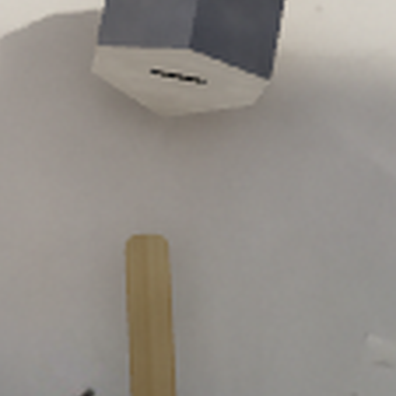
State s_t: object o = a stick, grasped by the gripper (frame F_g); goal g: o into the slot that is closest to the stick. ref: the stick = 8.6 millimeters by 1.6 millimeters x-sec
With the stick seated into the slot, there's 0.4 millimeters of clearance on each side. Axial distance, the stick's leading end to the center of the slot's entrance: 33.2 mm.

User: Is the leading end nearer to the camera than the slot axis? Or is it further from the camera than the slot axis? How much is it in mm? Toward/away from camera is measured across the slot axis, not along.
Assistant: Can't tell exactly from this view: probably between 6.0 mm nearer and 5.0 mm further. A closer look or another angle would help.
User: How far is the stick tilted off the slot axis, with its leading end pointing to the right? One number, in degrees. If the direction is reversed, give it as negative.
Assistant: -13
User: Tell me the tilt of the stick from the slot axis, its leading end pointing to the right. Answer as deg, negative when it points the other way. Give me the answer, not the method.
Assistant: -13
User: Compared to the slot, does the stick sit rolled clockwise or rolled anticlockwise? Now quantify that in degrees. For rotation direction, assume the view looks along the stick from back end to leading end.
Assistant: Can't tell exactly from this view: probably between 17° clockwise and 21° anticlockwise. I'd look again from closer, or from another side.
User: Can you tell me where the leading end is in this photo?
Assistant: (146, 234)
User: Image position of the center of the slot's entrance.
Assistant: (177, 76)
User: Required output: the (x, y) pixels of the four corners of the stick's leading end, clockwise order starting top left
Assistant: (125, 235), (166, 232), (167, 234), (126, 236)
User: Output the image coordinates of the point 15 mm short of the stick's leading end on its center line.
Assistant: (149, 311)
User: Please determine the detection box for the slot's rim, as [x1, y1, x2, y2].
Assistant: [154, 70, 201, 82]
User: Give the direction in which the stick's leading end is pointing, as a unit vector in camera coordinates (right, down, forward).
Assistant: [-0.04, -0.99, 0.17]
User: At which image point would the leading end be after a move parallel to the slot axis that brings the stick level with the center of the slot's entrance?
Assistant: (177, 72)
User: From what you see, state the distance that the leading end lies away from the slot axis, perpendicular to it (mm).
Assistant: 2.7 mm
